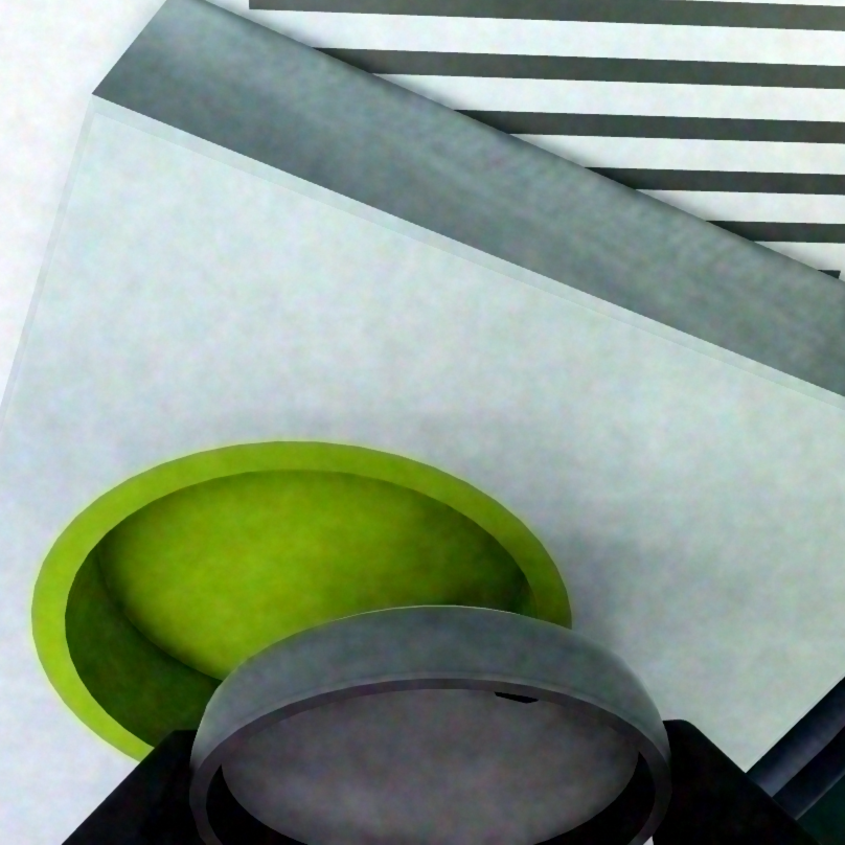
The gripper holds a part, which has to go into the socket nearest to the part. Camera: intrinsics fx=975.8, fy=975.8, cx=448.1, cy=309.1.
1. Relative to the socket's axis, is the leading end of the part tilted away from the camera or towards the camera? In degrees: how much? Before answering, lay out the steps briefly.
If it were straight, the part would be seen about 55° from end-on
It's seen about 61° from end-on
Its back end leans 61 - 55 = 6° away from the camera, so its leading end points towards the camera
So: Towards, 6°

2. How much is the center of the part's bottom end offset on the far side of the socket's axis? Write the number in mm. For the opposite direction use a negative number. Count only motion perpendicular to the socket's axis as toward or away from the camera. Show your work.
Leading end at (430, 725), socket at (306, 647)
Gap along the axis ≈ 10.9 mm
Pushed straight in, it lands at (428, 641)
Its miss has a component of 8.3 px towards the camera
Scale that way ≈ 5.78 px/mm
Offset = 8.3 / 5.78 = 1.4 mm
So: -1.4
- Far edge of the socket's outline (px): (308, 785)
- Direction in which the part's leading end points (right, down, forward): [-0.03, -0.61, 0.79]
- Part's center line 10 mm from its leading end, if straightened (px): (432, 817)
